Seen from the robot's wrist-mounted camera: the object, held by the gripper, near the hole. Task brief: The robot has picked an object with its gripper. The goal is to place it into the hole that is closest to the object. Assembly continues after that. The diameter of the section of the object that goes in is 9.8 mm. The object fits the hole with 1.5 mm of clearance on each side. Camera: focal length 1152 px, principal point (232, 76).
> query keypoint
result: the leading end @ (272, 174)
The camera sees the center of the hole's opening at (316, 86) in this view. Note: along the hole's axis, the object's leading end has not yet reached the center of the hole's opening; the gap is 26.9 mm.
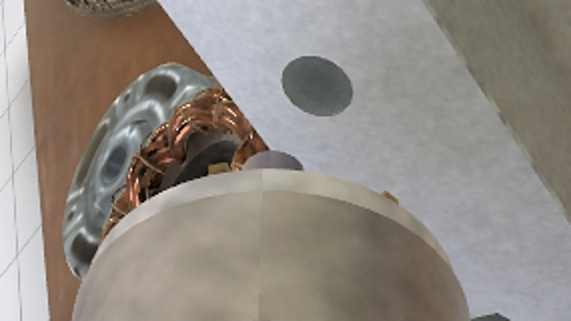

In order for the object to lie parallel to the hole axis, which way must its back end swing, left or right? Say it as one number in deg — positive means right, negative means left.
-17

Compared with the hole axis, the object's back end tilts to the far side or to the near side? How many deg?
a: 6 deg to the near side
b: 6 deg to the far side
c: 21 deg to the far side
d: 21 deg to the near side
a

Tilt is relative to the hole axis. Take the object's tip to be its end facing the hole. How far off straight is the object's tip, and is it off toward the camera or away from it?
6°, away from the camera

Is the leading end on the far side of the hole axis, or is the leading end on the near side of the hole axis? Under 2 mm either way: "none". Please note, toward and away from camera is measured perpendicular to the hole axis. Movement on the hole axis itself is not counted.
Near side

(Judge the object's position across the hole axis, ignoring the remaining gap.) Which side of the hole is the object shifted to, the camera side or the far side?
The camera side, 3 mm.

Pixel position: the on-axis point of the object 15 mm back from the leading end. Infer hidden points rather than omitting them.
(271, 244)

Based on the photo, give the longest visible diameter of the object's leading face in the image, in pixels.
65

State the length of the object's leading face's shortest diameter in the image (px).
48

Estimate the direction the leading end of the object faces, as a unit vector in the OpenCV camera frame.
[0.04, -0.60, 0.80]

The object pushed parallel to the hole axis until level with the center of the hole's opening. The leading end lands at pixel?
(321, 75)
